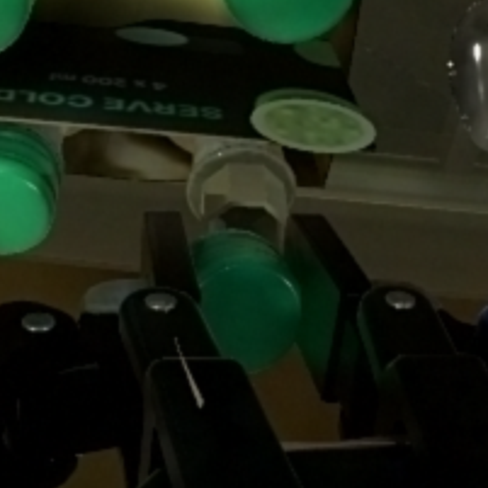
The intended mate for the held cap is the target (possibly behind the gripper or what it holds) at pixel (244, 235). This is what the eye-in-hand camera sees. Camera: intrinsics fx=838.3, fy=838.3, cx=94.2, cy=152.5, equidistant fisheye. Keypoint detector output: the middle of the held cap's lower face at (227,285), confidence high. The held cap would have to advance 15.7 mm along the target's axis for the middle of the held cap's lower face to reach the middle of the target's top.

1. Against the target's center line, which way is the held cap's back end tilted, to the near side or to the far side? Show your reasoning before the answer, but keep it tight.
If it were straight, the held cap would be seen about 45° from end-on
It's seen about 25° from end-on
Its back end leans 45 - 25 = 20° to the near side, so its leading end points to the far side
So: near side
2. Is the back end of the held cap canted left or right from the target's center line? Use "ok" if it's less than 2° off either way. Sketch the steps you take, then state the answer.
Leading end at (227,285)
10 mm back along its center line: (235,305)
If it were straight, that would be at (228,321)
The difference has a component of 7.8 px right
At about 5.07 px/mm, that's 7.8 / 5.07 = 1.5 mm
Its back end leans asin(1.5 / 10) = 9° that way, so its leading end points left
So: right
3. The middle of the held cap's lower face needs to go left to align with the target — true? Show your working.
Leading end at (227,285), target at (244,235)
Gap along the axis ≈ 15.7 mm
Pushed straight on, it lands at (224,235)
Its miss has a component of 20.1 px left
Scale that way ≈ 4.51 px/mm
Offset = 20.1 / 4.51 = 4.5 mm
So: no
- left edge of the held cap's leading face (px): (166,293)
